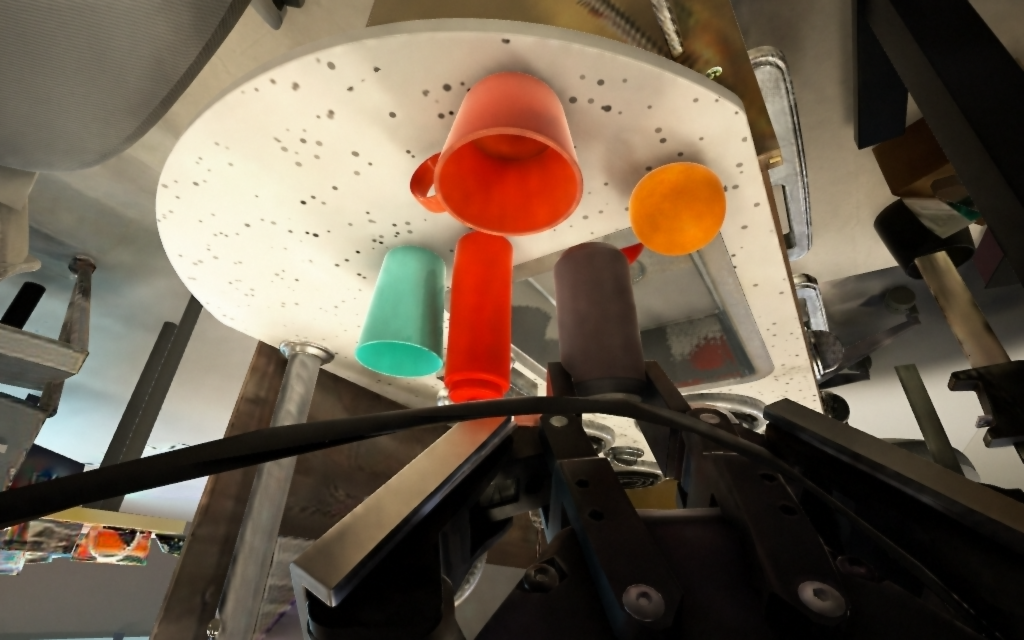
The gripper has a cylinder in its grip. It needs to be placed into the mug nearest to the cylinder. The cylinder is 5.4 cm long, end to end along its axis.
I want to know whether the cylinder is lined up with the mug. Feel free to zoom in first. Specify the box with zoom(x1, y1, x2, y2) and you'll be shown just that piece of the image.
zoom(320, 130, 790, 600)
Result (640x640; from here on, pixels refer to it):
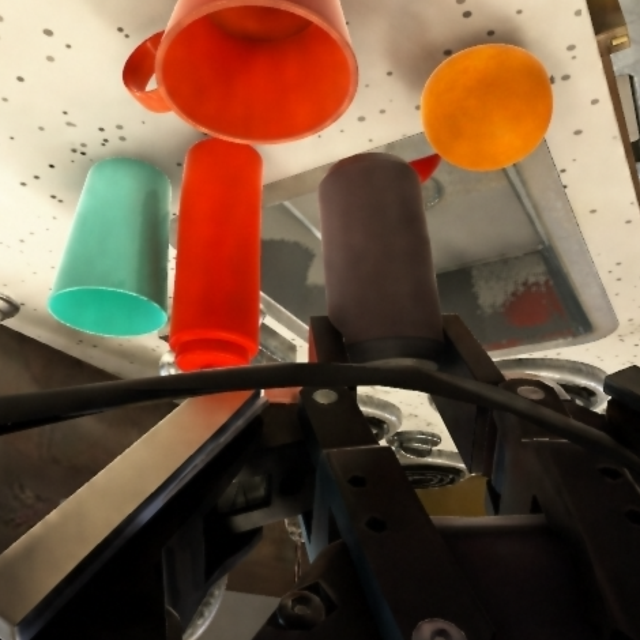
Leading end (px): (366, 175)
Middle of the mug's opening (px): (256, 81)
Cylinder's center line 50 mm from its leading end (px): (388, 354)
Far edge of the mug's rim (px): (261, 142)
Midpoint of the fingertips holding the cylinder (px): (381, 342)
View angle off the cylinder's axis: 59 degrees
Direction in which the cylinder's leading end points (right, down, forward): [-0.04, -0.91, 0.41]
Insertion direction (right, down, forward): [0.04, -0.87, 0.49]
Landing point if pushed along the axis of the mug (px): (363, 97)
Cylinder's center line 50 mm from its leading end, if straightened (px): (374, 347)
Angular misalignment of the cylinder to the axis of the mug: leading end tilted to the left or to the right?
Left
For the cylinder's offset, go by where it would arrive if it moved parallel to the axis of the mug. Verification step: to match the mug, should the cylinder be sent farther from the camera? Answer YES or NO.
NO
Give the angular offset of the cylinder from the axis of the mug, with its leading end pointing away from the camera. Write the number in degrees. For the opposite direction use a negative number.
-6
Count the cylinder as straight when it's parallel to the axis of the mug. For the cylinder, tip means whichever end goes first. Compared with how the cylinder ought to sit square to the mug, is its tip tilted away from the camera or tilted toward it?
Toward it
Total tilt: 7 degrees
